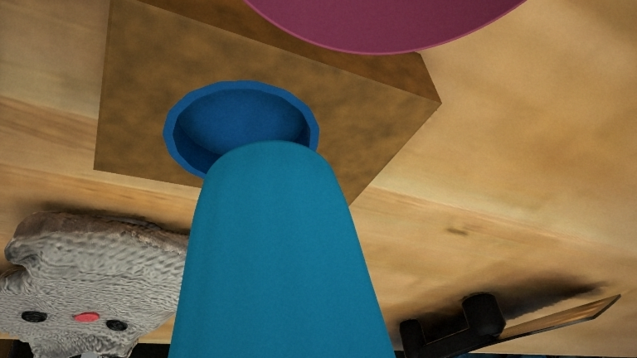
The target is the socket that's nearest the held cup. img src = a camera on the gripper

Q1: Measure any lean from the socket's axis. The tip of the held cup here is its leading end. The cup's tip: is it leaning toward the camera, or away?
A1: away
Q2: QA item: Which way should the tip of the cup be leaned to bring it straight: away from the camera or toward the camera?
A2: The tip should be leaned 5° toward the camera.
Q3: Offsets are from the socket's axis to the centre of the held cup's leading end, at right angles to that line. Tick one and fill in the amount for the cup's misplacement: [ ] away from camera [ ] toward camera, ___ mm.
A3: Away from camera, 2.3 mm
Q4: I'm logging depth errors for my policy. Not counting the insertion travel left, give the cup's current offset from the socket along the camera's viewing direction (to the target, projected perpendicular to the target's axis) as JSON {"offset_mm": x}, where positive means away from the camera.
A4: {"offset_mm": 2.3}
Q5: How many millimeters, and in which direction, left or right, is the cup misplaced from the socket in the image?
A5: 10.6 mm, right
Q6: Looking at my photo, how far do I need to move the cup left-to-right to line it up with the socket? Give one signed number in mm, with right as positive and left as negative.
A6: -10.6 mm
